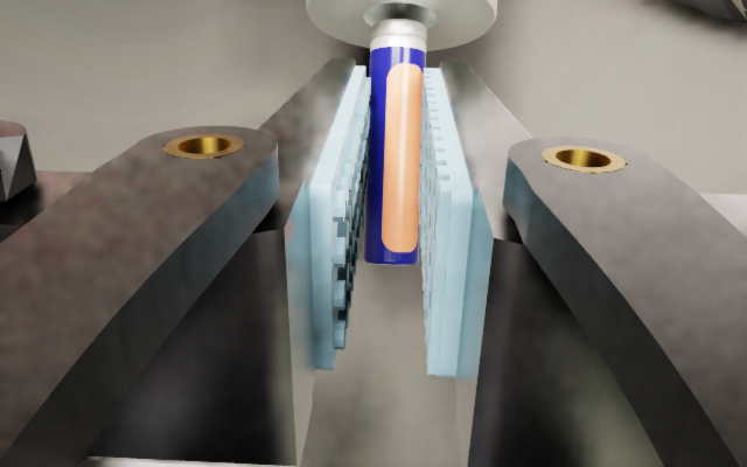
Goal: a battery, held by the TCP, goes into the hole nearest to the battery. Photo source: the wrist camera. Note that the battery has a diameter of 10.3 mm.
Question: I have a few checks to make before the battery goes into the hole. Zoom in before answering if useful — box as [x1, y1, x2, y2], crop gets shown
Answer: [250, 0, 540, 290]
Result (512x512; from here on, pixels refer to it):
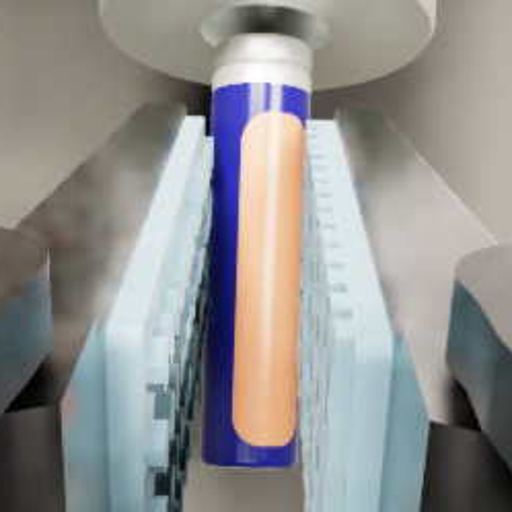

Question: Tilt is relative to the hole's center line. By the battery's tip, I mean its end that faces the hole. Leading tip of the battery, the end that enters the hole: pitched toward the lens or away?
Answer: Toward the lens

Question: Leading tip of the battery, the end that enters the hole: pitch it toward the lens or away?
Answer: Away
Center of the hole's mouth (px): (265, 33)
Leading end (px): (263, 37)
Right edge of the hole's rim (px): (330, 36)
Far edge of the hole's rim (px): (263, 58)
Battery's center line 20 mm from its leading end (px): (256, 231)
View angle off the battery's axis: 72°

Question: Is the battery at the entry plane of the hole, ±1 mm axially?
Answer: Yes
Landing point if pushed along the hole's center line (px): (263, 33)
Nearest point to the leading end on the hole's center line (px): (265, 37)
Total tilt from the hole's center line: 5°
